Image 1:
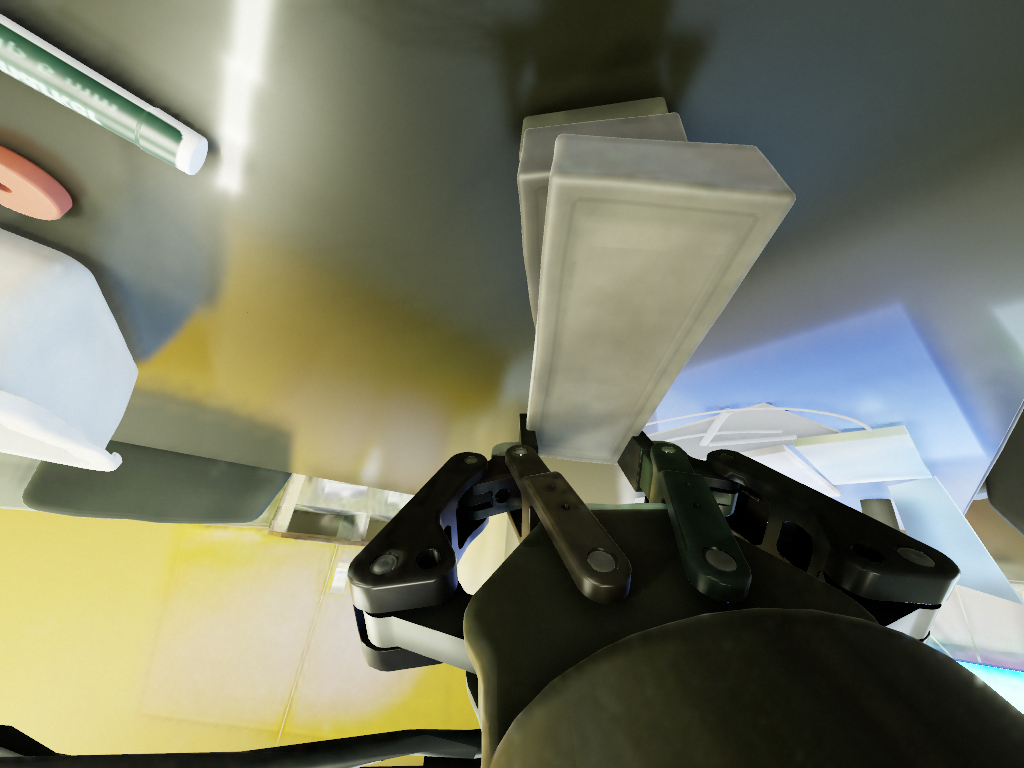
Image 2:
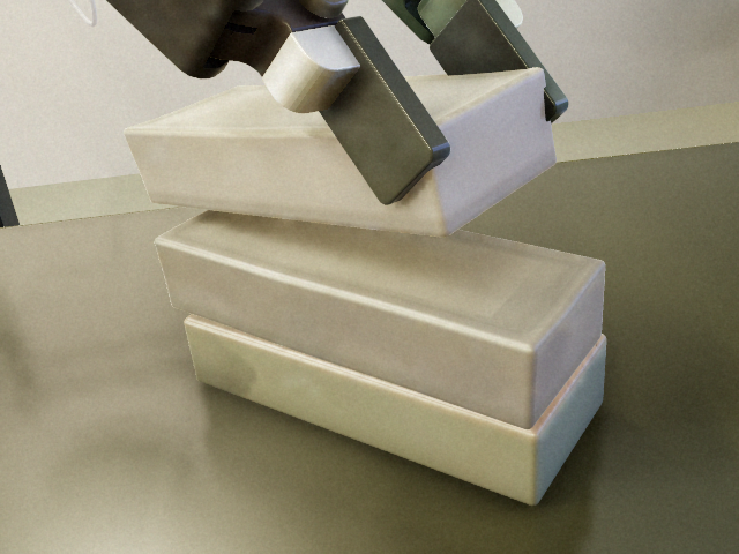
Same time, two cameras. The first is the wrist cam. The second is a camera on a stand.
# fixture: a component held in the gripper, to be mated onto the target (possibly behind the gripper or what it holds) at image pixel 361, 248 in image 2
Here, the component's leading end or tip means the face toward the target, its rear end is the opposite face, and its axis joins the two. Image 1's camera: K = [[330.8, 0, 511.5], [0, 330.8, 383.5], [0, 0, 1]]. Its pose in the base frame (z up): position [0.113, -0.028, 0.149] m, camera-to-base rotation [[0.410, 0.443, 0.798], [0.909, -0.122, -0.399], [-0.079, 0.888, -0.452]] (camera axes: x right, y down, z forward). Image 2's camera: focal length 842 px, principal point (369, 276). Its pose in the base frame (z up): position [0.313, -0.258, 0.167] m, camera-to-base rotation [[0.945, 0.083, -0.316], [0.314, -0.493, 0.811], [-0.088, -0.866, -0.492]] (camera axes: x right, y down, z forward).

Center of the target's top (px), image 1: (585, 317)
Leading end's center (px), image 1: (596, 331)
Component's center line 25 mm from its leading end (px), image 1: (600, 381)
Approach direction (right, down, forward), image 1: [0.08, -0.89, 0.45]
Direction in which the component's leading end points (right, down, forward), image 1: [0.11, -0.79, 0.60]
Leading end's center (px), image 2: (330, 187)
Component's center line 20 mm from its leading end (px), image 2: (312, 122)
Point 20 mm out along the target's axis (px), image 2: (354, 186)
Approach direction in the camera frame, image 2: [0.09, 0.87, 0.49]
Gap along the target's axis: 16.3 mm
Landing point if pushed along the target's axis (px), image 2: (336, 236)
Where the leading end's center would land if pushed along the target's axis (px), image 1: (595, 299)

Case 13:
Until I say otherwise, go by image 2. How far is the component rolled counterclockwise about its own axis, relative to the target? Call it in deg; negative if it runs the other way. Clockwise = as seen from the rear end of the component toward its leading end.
-8

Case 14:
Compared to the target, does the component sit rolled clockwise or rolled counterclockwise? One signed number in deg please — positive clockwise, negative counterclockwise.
8

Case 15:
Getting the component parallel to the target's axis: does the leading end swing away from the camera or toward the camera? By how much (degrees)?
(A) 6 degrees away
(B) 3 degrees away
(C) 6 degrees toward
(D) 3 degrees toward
A

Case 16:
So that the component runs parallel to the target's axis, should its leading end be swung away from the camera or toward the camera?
Away

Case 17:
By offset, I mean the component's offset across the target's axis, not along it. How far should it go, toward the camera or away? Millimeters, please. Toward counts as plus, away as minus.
+9.9 mm

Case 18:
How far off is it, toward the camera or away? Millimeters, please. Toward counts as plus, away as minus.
-9.9 mm

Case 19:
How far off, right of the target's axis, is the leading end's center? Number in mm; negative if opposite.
-7.1

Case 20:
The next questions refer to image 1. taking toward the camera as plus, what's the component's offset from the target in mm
+11.4 mm

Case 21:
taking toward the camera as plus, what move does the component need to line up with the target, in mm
-11.4 mm
